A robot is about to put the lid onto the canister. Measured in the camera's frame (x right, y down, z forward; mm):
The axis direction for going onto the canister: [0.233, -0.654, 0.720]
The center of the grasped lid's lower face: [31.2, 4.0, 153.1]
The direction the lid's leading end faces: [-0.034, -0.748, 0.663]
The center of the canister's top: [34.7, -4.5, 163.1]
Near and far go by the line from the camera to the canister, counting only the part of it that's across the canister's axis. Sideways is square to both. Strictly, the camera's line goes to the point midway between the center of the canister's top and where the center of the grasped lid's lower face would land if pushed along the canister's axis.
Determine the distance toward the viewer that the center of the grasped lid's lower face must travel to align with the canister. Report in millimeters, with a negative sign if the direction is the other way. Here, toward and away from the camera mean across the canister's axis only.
-0.5

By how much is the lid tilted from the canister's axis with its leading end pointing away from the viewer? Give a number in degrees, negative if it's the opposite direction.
-7

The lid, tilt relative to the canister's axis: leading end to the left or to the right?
left
